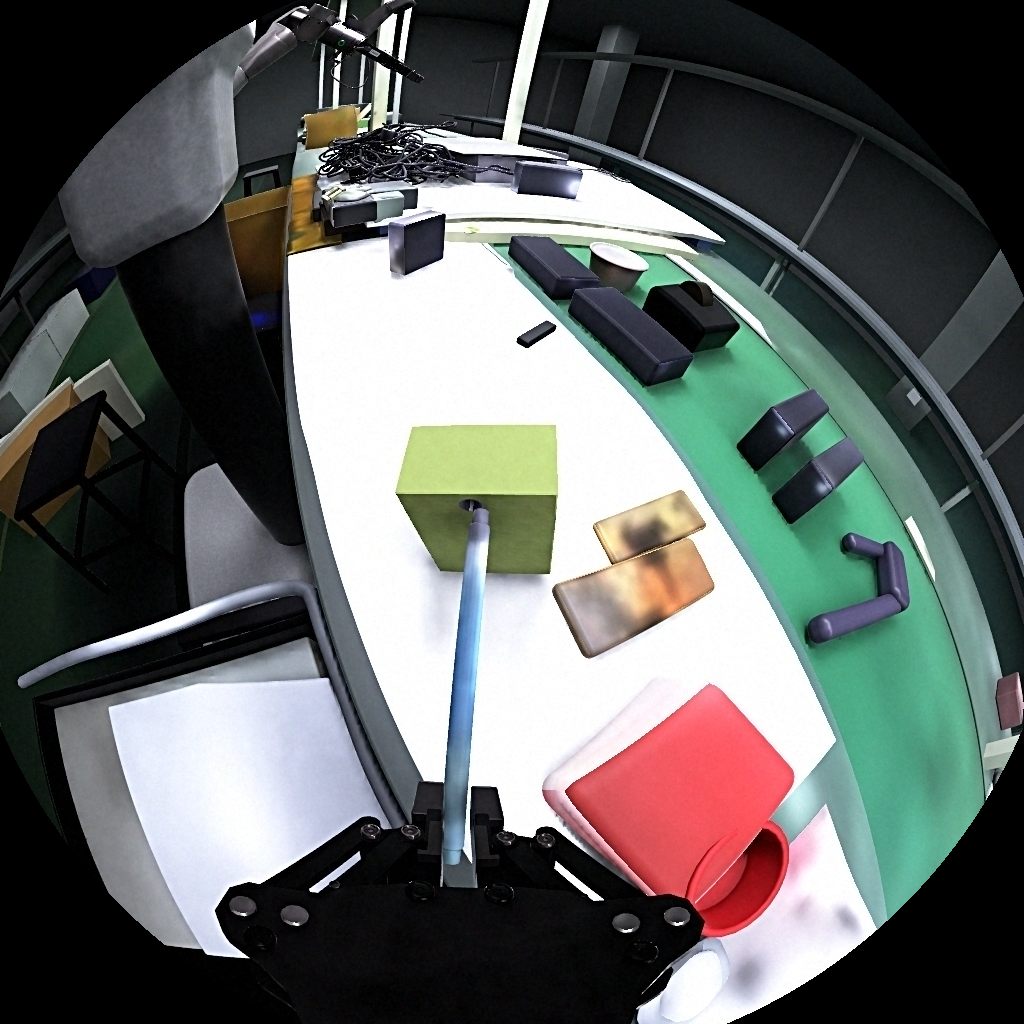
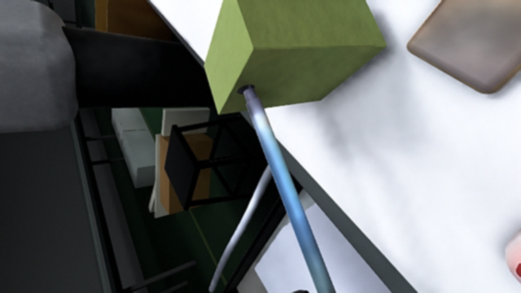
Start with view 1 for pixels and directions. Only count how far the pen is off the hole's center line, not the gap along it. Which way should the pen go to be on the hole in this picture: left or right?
left

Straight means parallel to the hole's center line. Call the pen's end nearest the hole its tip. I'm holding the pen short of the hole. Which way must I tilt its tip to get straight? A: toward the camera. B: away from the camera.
B

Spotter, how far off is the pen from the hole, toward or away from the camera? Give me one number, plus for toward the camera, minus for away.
+2 mm

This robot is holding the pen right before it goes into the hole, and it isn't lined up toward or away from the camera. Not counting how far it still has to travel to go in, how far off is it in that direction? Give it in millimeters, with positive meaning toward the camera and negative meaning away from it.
+2 mm
